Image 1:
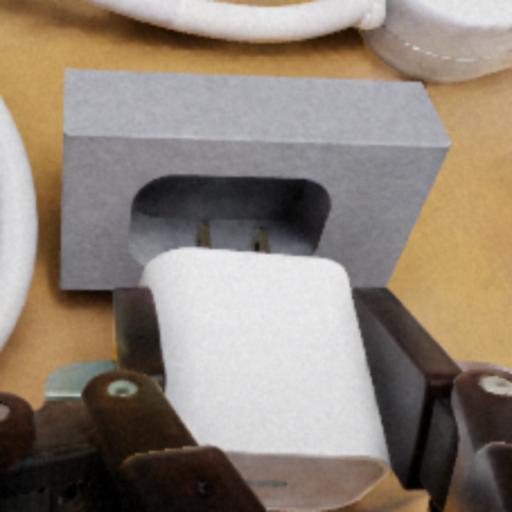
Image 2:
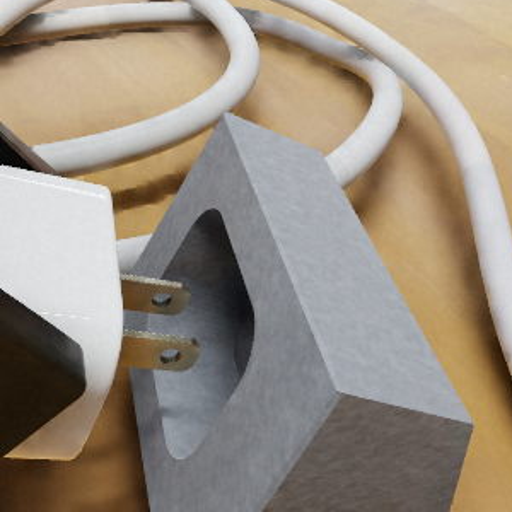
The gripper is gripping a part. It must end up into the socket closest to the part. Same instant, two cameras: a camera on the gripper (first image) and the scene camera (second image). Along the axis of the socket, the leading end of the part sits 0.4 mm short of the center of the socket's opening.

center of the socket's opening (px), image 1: [227, 226]
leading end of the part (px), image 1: [229, 229]
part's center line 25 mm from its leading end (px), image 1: [242, 327]
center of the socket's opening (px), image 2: [195, 324]
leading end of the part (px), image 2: [191, 327]
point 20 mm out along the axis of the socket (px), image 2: [74, 292]
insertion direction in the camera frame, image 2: [0.75, 0.33, 0.57]
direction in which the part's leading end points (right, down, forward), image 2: [0.82, 0.21, 0.53]
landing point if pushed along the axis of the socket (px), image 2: [194, 328]
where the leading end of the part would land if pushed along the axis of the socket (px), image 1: [229, 228]

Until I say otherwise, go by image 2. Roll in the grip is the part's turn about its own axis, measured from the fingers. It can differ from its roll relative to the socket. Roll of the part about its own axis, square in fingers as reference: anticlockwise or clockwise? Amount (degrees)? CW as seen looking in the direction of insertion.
8° clockwise

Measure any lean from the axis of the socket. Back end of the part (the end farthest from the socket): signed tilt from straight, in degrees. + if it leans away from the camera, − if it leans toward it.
4°

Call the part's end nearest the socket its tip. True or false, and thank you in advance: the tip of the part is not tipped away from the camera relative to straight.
True

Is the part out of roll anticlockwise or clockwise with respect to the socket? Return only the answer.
clockwise

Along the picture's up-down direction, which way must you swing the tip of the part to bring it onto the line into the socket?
Downward

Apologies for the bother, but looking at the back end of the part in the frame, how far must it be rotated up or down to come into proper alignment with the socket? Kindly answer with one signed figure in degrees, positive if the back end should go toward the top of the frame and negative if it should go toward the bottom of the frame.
+7°

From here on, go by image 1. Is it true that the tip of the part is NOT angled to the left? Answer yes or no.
yes

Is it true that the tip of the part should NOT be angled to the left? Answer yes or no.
no
